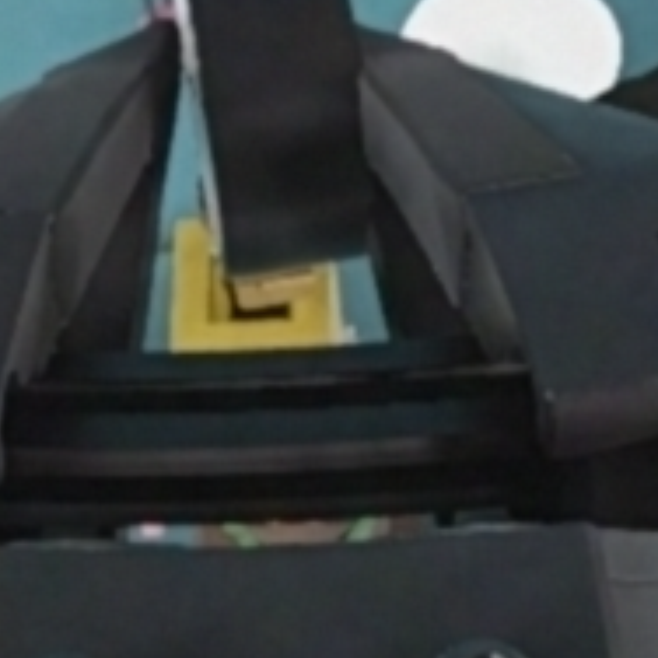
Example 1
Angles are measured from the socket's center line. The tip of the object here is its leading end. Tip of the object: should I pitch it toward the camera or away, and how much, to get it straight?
Away, 4°
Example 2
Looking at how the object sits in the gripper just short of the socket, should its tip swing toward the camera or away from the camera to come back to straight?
Its tip should swing 4° away from the camera.
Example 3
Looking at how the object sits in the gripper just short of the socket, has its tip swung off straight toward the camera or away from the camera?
Its tip has swung 4° toward the camera.
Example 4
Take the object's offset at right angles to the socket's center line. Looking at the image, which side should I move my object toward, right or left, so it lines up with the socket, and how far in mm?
Left, 3.4 mm
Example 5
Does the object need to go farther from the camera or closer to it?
Farther from the camera, by 2.3 mm.
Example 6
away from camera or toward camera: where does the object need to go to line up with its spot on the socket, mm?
away from camera, 2.3 mm
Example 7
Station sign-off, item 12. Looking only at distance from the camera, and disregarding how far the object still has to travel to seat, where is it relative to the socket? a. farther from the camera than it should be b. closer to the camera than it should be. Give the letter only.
b
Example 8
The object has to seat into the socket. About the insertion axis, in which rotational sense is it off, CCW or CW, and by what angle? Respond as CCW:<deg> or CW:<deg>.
CCW:11
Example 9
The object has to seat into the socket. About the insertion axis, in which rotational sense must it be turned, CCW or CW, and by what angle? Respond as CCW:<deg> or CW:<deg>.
CW:11
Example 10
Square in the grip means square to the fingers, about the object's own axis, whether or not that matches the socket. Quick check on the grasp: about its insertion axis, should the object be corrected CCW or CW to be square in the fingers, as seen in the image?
CW
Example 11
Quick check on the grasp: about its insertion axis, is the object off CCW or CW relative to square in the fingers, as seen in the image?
CCW
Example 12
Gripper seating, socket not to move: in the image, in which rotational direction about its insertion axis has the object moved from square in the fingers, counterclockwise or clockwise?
Counterclockwise
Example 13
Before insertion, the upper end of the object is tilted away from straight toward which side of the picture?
Right
